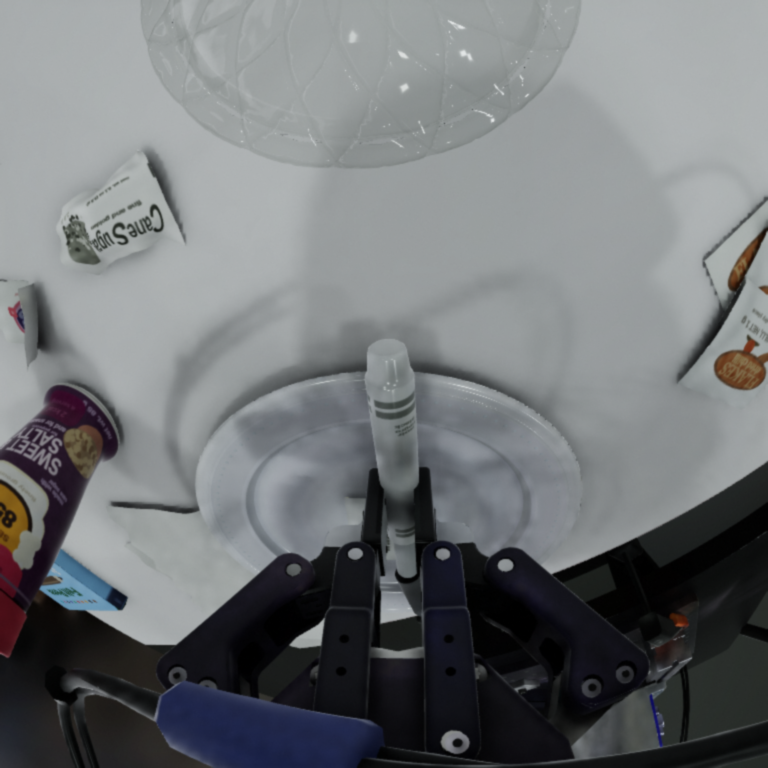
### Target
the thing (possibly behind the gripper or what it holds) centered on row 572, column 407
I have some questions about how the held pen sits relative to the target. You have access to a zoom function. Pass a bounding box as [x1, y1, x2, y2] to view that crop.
[360, 520, 470, 630]
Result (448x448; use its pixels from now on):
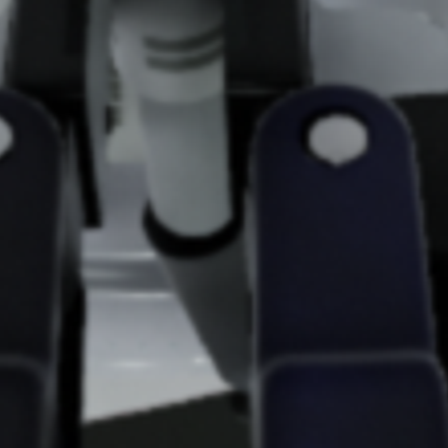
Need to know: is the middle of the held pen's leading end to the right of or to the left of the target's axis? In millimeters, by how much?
0.8 mm right
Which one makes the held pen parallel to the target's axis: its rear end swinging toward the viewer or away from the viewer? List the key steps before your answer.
Leading end at (194, 197)
30 mm back along its center line: (183, 76)
If it were straight, that would be at (135, 62)
The difference has a component of 28.4 px toward the viewer
At about 7.01 px/mm, that's 28.4 / 7.01 = 4.1 mm
Its rear end leans asin(4.1 / 30) = 8° that way, so its leading end points away from the viewer
Answer: Away
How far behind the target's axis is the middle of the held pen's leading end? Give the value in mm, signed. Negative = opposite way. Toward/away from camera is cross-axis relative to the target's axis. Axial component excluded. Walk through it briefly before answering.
Leading end at (194, 197), target at (195, 213)
Gap along the axis ≈ 13.5 mm
Pushed straight in, it lands at (217, 248)
Its miss has a component of 41.0 px toward the viewer
Scale that way ≈ 6.23 px/mm
Offset = 41.0 / 6.23 = 6.6 mm
Answer: -6.6
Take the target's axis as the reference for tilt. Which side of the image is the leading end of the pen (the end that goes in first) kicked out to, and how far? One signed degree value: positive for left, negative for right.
8°
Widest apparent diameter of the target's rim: 105 px
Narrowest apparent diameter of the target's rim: 85 px
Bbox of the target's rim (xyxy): [144, 170, 246, 258]
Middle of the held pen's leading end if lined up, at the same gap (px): (171, 161)
